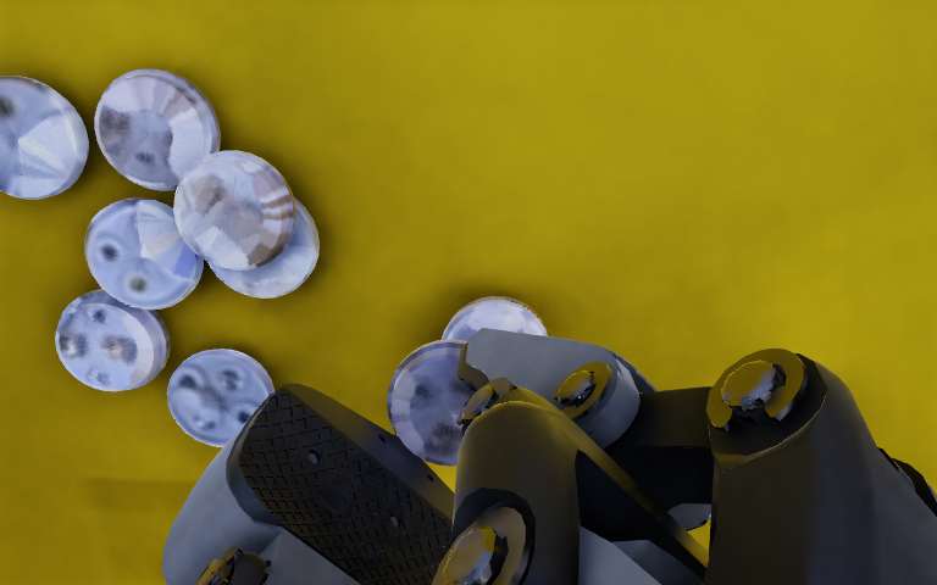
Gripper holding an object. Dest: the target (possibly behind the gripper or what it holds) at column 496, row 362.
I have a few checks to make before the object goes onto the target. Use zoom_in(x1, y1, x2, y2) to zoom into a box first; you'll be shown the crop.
zoom_in(290, 200, 650, 560)
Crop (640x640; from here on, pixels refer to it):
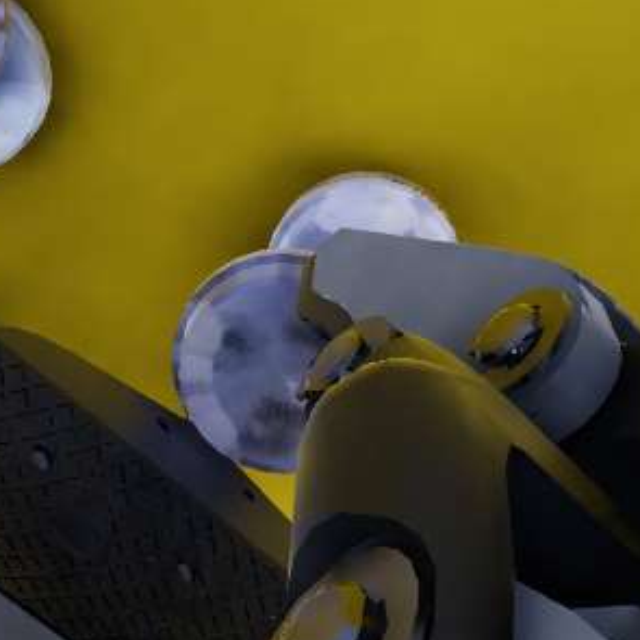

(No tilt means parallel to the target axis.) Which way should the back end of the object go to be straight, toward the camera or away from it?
Away from the camera, by 8°.

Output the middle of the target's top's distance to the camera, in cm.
15.1 cm

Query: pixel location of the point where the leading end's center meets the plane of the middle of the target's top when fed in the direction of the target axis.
x=291, y=295

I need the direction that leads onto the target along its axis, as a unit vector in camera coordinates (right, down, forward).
[0.00, -0.32, 0.95]

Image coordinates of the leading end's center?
x=288, y=355

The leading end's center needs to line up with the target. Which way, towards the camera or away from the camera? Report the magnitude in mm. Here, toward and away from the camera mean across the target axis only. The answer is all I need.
towards, 1 mm

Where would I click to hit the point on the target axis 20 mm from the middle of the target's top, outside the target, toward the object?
x=372, y=365

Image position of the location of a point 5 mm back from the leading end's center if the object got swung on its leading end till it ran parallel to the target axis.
x=286, y=377

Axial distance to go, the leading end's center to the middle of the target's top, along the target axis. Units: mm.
16 mm

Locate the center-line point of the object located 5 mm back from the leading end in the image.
x=283, y=371

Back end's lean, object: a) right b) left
b

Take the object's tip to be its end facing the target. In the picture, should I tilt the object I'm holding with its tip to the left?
Yes

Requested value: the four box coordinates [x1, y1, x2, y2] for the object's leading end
[176, 246, 401, 461]

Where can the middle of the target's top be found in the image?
x=365, y=288

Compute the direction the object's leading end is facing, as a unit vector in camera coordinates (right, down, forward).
[0.07, -0.19, 0.98]
